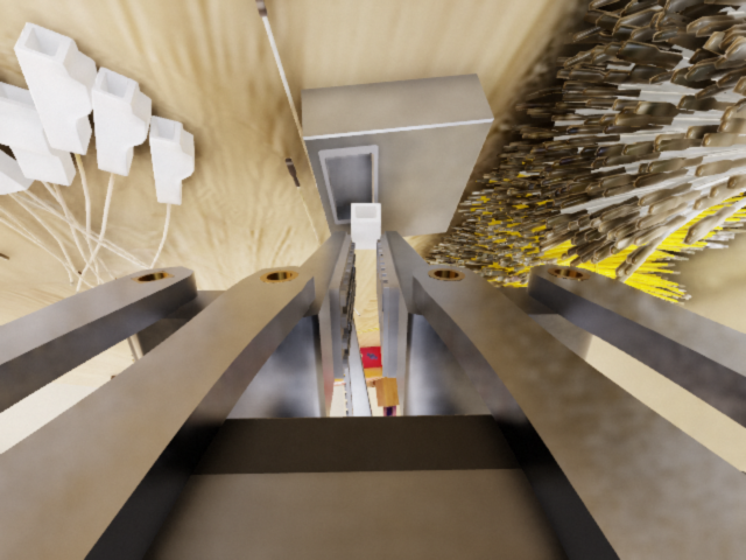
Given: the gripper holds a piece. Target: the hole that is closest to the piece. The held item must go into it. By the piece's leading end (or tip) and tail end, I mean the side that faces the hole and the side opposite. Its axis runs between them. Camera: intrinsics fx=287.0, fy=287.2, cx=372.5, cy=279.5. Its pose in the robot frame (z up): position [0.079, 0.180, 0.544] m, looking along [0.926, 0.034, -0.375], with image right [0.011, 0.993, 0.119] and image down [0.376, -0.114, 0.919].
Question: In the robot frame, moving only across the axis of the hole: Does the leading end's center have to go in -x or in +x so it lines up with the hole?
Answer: -x
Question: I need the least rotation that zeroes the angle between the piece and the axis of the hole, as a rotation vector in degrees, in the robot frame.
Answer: [-6, -8, 0]
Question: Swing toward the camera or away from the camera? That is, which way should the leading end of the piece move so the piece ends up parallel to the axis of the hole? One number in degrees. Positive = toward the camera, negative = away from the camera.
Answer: -8
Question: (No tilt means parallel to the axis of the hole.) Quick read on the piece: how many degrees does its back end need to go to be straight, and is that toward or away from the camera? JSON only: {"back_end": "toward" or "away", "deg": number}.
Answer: {"back_end": "toward", "deg": 8}
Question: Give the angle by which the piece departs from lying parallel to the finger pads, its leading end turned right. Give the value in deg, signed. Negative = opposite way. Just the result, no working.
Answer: 0
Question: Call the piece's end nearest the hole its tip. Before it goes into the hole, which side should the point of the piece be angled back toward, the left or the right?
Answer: It should be angled back toward the left.
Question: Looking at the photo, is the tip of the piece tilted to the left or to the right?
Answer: To the right.
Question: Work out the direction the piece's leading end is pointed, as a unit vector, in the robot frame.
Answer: [-0.15, 0.11, -0.98]
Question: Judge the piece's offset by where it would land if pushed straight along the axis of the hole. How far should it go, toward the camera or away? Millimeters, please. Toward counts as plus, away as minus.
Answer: +13.7 mm
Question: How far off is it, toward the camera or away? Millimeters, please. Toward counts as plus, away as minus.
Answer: -13.7 mm
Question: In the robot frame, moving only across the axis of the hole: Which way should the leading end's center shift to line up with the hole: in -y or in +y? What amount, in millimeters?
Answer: 3.5 mm -y
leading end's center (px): (365, 220)
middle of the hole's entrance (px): (353, 191)
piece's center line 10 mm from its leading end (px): (365, 245)
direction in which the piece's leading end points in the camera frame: [-0.01, -0.97, 0.24]
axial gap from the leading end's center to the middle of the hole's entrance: 2.6 mm
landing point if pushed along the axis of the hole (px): (365, 214)
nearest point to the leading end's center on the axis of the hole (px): (353, 198)
